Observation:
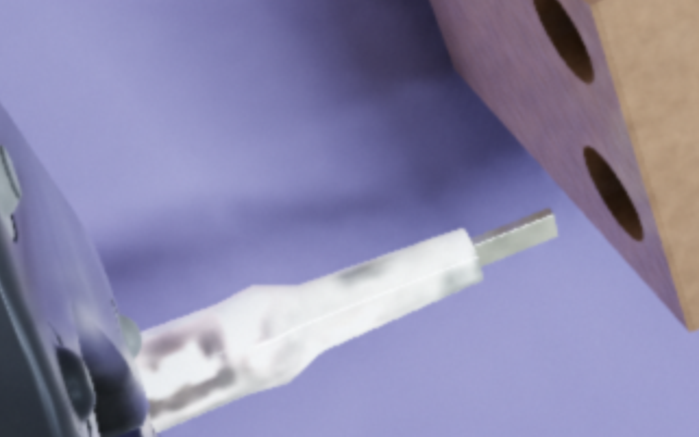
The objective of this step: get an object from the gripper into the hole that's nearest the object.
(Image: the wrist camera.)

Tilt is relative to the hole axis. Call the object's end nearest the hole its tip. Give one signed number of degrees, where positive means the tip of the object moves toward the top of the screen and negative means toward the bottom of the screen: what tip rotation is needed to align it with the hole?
9
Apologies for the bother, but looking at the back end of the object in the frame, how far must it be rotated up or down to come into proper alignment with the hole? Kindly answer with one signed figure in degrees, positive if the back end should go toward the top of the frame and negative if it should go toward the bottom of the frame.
-9°
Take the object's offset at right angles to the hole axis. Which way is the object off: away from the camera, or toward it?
away
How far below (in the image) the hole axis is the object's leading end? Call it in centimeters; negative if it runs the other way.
-0.1
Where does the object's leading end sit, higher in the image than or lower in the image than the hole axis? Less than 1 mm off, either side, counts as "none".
none
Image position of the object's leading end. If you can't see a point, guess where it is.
[554, 221]
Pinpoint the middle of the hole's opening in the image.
[613, 193]
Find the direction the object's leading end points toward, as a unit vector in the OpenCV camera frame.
[0.92, -0.33, 0.19]
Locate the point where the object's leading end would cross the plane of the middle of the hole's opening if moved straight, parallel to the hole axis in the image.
[604, 191]
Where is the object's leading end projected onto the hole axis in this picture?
[562, 224]
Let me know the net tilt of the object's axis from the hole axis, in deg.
9°
